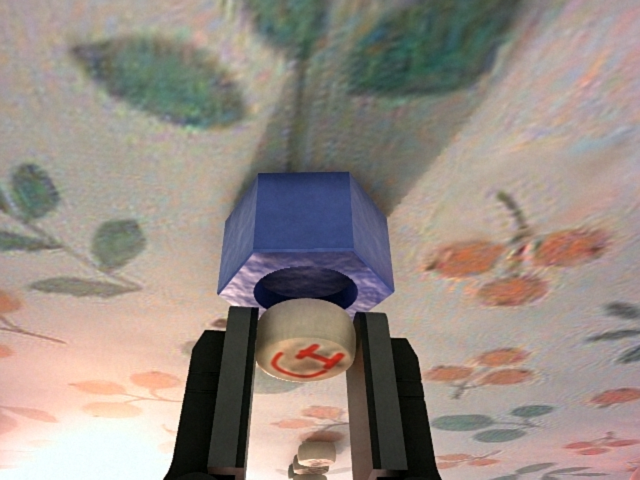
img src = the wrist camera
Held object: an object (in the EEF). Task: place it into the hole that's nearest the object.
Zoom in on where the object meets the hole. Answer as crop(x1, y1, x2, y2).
crop(180, 230, 390, 440)
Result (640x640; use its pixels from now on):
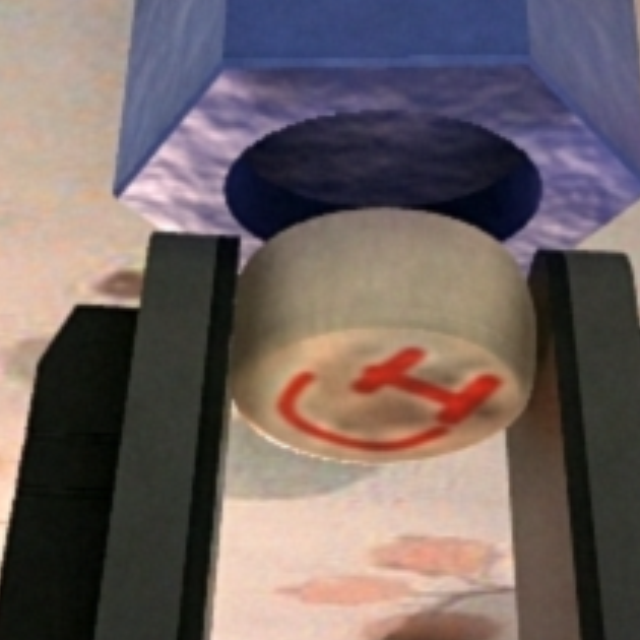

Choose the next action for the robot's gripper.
Tilt the object's back end 6° further from the camera, pivoting on its leading end. Shift the object 4.5 mm nearer to the camera. Then guide it straight in.

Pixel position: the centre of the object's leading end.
[381, 286]

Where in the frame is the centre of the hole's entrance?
[383, 196]

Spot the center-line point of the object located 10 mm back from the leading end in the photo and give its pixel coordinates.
[382, 398]

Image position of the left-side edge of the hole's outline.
[223, 196]

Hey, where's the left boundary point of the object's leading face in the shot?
[235, 287]

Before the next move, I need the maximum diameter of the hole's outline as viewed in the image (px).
319 px

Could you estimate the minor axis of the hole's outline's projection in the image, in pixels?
158 px

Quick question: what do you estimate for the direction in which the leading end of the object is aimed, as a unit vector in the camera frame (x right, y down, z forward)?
[-0.03, -0.75, 0.67]

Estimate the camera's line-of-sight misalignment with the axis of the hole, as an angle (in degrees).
60°

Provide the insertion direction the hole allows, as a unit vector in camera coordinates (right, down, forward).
[-0.01, -0.81, 0.58]

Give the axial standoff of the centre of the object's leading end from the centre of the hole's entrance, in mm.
5.7 mm

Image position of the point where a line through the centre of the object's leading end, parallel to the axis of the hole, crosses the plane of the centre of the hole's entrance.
[381, 223]

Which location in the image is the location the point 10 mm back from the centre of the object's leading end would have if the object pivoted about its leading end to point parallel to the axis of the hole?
[380, 404]
